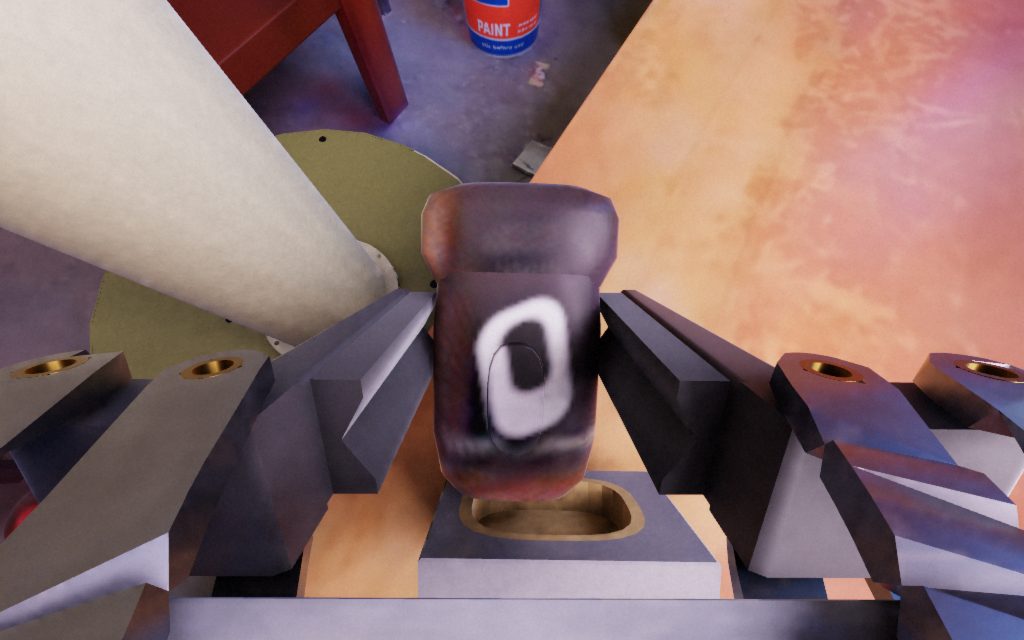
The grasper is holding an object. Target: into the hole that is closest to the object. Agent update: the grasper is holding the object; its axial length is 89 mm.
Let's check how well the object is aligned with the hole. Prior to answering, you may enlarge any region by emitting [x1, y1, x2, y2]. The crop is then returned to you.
[230, 90, 780, 640]
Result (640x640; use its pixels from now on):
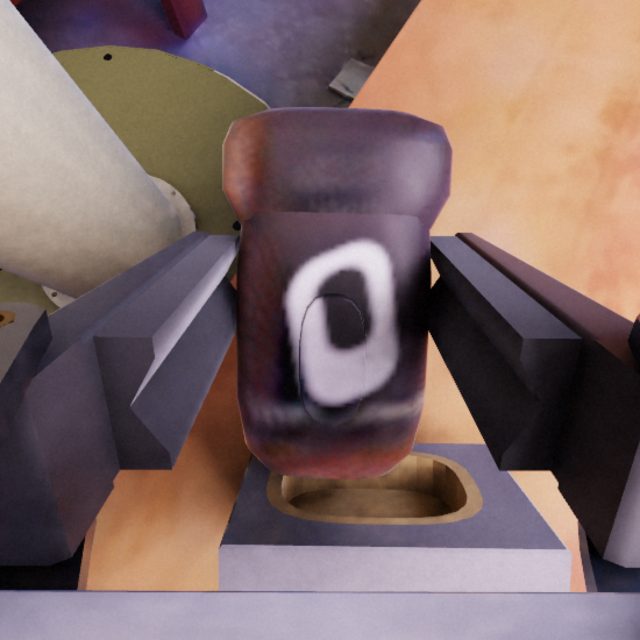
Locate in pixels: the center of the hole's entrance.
(372, 481)
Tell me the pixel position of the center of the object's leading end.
(328, 463)
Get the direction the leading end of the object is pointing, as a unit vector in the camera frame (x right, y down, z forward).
[-0.03, 0.99, 0.10]
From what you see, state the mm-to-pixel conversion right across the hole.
4.0
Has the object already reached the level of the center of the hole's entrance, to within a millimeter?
Yes
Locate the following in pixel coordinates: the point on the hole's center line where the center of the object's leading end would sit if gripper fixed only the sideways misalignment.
(372, 479)
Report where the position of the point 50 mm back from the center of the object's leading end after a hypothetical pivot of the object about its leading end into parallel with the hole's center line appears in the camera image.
(331, 277)
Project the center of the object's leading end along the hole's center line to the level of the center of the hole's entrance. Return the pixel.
(328, 464)
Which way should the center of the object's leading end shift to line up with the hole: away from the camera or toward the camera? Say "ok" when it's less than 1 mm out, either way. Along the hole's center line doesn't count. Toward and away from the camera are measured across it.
Toward
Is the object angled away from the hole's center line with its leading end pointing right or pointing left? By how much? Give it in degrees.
Left, 1°
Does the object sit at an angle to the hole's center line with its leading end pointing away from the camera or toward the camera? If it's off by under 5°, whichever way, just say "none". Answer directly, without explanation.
none
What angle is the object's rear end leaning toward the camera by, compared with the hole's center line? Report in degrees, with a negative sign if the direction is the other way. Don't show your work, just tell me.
1
